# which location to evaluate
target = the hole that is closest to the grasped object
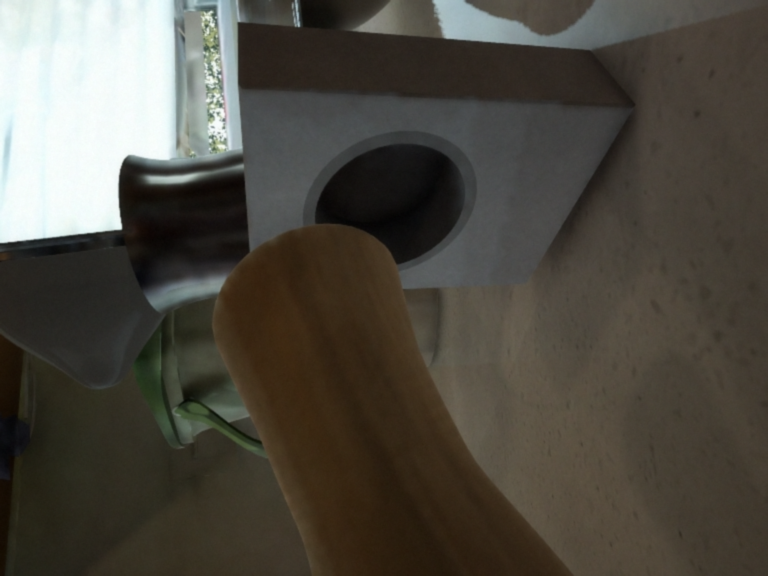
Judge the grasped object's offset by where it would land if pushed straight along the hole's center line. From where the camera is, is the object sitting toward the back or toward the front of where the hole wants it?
front

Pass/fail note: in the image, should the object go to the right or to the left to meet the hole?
To the right

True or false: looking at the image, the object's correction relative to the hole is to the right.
True

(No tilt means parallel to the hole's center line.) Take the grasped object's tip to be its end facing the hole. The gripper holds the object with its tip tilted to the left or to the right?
The tip is tilted to the left.

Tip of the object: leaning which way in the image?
Left

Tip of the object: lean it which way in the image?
Right
